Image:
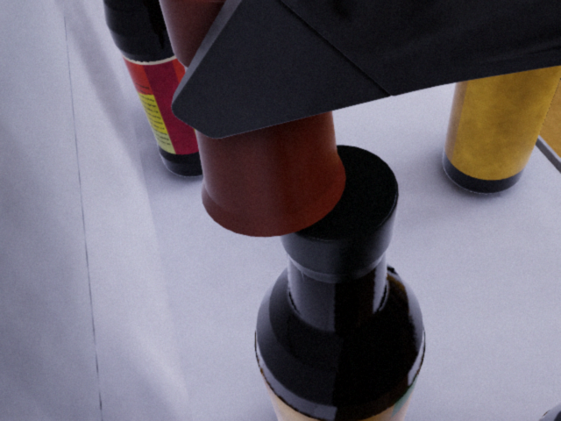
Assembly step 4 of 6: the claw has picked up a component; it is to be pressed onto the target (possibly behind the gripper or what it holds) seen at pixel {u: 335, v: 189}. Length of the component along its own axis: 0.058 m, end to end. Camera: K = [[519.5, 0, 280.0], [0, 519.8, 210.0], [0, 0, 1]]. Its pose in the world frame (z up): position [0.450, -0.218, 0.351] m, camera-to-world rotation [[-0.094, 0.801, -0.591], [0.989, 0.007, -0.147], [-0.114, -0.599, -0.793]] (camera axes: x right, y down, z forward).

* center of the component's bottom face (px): (272, 180)
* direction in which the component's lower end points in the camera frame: [0.11, 0.67, 0.73]
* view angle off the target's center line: 39°
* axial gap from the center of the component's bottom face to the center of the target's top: 3.6 mm
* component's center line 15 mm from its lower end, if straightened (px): (265, 140)
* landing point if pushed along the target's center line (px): (274, 189)
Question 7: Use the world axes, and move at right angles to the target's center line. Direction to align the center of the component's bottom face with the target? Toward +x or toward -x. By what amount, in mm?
+x, 0.1 mm
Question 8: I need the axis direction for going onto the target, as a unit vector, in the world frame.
[0.00, 0.00, -1.00]
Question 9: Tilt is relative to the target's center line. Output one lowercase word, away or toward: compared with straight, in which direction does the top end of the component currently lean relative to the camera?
away
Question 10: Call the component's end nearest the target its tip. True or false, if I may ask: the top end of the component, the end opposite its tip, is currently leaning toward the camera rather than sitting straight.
False
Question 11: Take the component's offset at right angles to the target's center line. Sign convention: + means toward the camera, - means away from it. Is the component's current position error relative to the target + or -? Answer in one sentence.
The error is -.
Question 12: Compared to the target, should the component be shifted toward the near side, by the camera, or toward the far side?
Toward the near side, 2.7 mm.
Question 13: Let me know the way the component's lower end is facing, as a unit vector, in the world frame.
[0.09, 0.01, -1.00]
